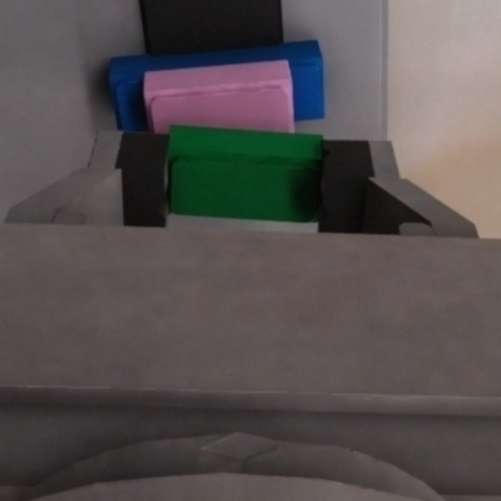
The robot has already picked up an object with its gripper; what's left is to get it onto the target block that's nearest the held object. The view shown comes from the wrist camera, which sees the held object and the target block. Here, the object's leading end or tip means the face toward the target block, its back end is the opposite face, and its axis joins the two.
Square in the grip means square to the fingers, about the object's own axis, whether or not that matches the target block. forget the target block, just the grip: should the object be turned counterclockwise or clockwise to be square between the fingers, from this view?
counterclockwise
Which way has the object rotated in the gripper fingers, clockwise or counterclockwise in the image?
Clockwise
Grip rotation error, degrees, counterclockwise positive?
-2.1°
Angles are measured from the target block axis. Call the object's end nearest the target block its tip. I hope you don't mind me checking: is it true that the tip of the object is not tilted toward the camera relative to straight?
No
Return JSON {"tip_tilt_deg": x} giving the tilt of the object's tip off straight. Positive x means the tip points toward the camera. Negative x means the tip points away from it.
{"tip_tilt_deg": 1.7}
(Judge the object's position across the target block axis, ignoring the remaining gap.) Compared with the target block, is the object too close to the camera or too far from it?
Too far
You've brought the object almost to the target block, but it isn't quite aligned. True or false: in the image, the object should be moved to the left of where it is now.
True
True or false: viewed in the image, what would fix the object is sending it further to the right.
False
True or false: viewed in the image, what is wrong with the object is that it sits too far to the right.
True
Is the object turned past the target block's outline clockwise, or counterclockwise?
clockwise
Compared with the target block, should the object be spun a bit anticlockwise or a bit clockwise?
anticlockwise
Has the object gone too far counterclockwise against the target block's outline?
No
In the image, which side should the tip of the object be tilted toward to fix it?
Left
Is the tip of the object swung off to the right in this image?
Yes.
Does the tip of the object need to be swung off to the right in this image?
No.
